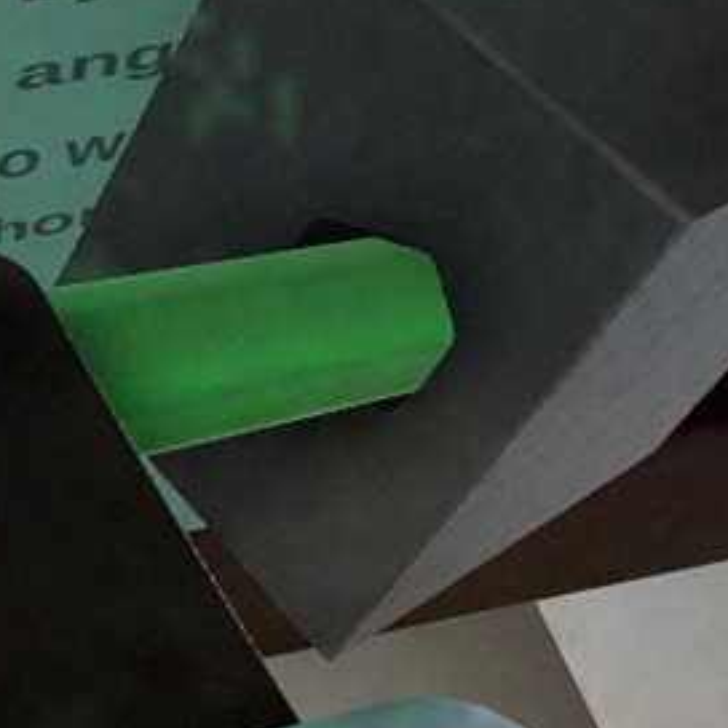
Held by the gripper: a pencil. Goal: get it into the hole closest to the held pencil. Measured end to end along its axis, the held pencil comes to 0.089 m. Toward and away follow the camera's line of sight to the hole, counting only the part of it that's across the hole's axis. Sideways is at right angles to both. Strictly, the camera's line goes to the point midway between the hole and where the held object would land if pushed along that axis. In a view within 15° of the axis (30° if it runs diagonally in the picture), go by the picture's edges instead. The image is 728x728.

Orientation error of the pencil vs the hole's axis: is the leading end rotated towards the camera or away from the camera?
towards

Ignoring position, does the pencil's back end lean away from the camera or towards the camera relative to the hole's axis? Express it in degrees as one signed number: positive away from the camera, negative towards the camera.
5

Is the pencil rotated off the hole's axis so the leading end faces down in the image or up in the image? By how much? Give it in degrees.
9° down

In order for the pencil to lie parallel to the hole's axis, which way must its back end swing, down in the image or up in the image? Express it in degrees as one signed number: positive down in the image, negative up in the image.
9

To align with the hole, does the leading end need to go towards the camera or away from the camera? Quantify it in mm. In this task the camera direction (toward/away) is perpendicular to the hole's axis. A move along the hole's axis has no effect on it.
7.2 mm away
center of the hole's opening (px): (354, 314)
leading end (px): (395, 313)
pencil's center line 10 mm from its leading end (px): (265, 339)
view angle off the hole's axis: 39°
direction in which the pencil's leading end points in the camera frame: [0.80, -0.12, 0.59]
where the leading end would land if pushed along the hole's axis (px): (449, 289)
